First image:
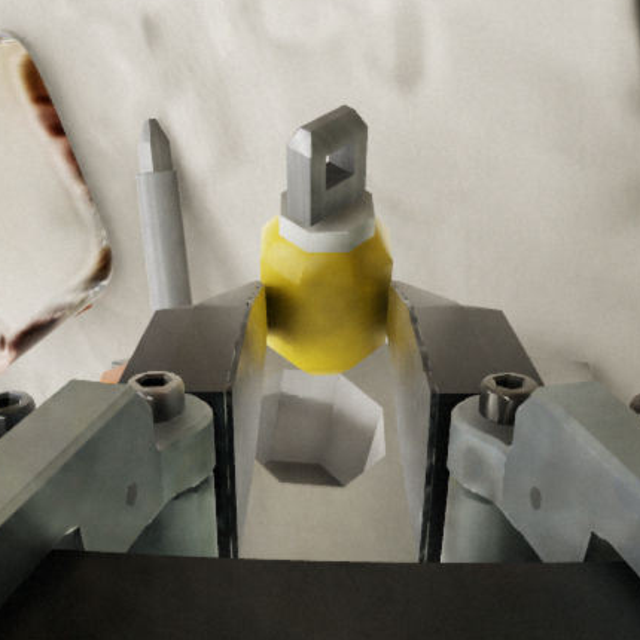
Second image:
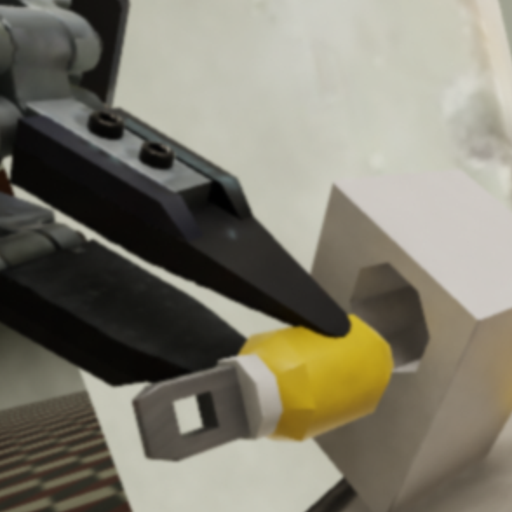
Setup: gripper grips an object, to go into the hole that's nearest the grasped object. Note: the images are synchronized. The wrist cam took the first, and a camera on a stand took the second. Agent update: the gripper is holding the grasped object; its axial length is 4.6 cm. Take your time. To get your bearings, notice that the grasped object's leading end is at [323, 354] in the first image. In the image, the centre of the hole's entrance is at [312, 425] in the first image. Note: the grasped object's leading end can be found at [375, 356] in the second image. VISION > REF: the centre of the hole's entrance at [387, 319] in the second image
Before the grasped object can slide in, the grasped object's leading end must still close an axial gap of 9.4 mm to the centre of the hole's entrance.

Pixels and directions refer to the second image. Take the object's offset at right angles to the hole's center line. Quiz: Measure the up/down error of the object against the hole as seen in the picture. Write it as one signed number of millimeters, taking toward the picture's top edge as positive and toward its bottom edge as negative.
-6.9 mm
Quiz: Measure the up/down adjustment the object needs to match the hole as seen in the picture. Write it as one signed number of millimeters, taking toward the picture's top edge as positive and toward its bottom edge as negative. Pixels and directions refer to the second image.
+6.9 mm
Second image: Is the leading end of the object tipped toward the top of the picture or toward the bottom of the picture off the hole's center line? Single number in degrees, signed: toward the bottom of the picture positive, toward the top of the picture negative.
3
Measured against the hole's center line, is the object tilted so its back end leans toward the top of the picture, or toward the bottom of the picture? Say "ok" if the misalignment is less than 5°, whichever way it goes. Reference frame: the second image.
ok
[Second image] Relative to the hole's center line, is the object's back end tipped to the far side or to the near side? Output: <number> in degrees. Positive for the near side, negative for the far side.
6
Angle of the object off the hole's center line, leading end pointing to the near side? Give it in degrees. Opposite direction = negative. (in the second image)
-6
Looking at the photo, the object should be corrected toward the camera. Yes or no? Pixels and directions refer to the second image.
No
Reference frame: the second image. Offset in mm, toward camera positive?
4.3 mm
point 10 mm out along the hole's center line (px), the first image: [320, 387]
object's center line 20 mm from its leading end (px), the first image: [325, 264]
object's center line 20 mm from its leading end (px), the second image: [294, 381]
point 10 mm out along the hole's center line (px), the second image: [351, 330]
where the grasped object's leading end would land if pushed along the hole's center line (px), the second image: [409, 344]
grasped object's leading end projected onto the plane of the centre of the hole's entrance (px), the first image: [315, 390]
